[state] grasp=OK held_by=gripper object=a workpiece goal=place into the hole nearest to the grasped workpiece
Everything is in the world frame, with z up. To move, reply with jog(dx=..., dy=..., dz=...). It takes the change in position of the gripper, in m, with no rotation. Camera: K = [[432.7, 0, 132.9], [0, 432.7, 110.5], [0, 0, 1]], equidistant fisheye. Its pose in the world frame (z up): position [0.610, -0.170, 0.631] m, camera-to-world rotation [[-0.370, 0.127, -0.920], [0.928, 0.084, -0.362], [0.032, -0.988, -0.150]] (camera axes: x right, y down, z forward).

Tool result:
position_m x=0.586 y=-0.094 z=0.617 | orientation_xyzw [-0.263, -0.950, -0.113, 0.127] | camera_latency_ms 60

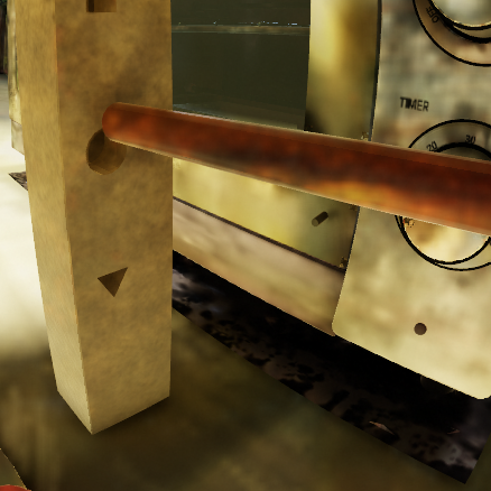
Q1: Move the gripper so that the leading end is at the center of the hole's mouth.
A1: jog(dx=-0.005, dy=-0.004, dz=-0.009)
